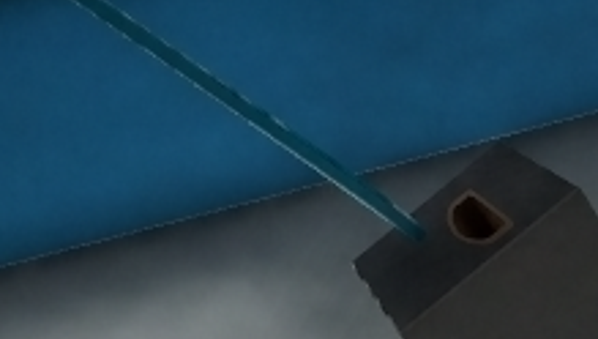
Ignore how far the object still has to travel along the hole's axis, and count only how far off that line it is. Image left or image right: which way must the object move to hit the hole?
Image right

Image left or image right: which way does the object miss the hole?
Image left

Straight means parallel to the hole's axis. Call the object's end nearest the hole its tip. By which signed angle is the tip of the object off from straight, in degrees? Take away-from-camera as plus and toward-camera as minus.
-7.8°

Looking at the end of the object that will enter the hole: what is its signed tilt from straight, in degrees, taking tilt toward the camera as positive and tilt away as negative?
7.8°

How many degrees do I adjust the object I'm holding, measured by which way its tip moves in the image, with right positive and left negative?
-18.6°

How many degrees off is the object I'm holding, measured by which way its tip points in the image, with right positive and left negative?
18.6°
